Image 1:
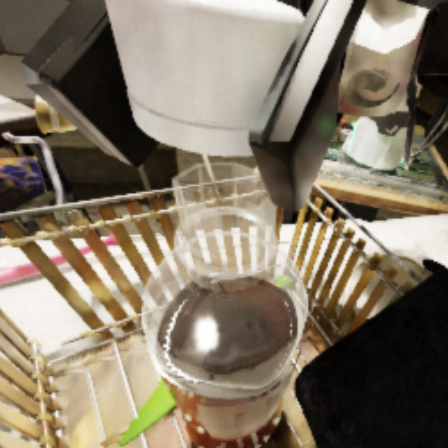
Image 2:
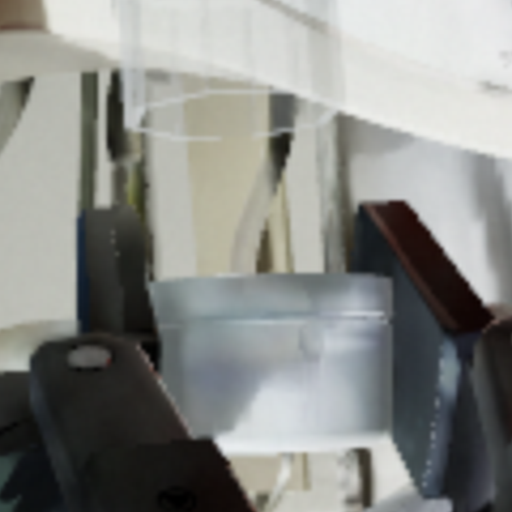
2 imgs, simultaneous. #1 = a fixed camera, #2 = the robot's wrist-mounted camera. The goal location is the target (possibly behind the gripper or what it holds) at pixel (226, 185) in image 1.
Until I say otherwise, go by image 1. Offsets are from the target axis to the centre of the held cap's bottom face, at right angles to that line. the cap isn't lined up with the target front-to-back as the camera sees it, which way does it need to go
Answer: back, away from the camera
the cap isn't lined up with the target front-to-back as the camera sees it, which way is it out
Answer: forward, toward the camera
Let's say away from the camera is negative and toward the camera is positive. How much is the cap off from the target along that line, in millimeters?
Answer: +7 mm
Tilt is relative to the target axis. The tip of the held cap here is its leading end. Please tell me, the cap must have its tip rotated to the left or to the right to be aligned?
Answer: To the left.
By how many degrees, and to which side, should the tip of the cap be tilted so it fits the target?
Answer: 2° to the left
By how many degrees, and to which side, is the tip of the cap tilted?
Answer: 2° to the right
